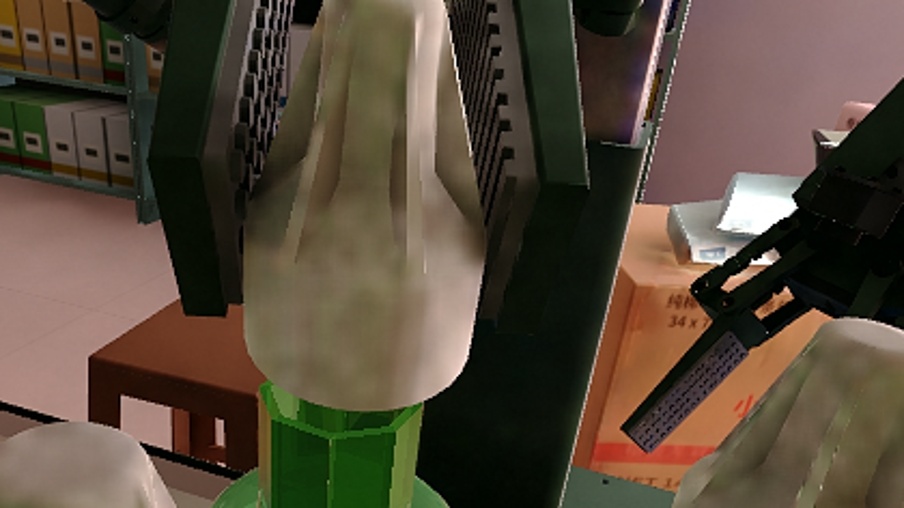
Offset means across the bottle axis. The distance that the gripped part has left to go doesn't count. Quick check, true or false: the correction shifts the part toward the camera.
False
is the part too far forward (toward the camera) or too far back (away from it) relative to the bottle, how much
too far forward, 3 mm
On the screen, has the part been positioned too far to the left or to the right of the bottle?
It has been positioned too far to the right.
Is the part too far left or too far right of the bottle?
right
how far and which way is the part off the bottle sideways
2 mm right
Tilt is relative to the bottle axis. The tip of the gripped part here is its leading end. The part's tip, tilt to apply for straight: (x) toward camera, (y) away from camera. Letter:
x
